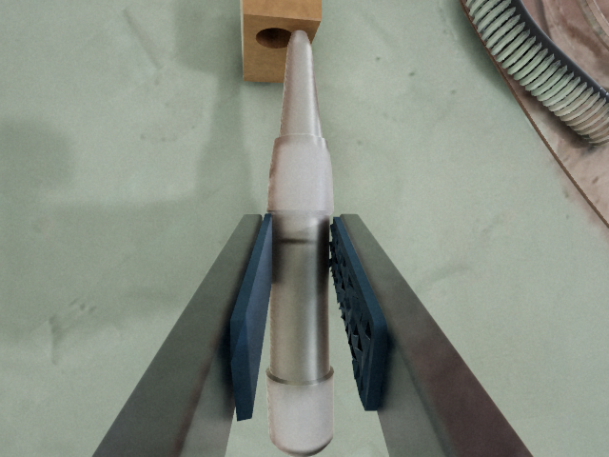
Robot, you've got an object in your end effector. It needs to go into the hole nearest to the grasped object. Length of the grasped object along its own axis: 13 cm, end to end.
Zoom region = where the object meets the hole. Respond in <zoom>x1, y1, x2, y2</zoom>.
<zoom>190, 10, 390, 210</zoom>
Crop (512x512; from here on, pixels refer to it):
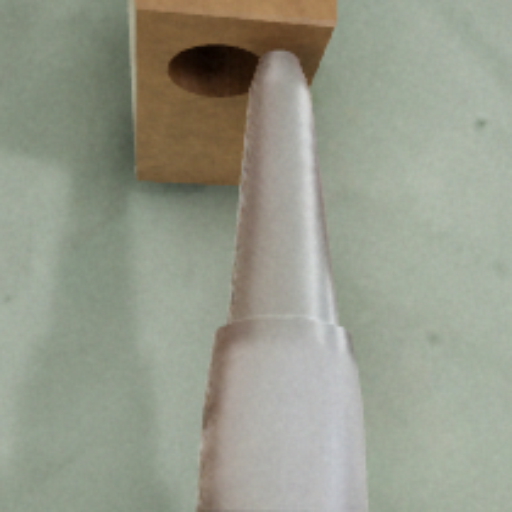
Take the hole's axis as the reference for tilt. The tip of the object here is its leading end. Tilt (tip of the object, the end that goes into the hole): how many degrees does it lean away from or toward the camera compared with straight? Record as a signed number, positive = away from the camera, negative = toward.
6°
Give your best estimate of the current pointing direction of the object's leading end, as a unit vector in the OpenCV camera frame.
[-0.01, -1.00, 0.02]
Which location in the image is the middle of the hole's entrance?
(218, 72)
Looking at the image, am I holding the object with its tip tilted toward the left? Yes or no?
No
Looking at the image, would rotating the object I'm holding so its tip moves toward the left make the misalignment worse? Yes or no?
No
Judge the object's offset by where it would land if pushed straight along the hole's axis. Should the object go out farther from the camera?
Yes
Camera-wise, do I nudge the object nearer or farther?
farther
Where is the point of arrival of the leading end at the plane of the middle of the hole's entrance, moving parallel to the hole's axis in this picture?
(278, 50)
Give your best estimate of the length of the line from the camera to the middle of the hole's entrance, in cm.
12.1 cm
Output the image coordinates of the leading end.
(279, 62)
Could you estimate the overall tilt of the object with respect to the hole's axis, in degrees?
6 degrees
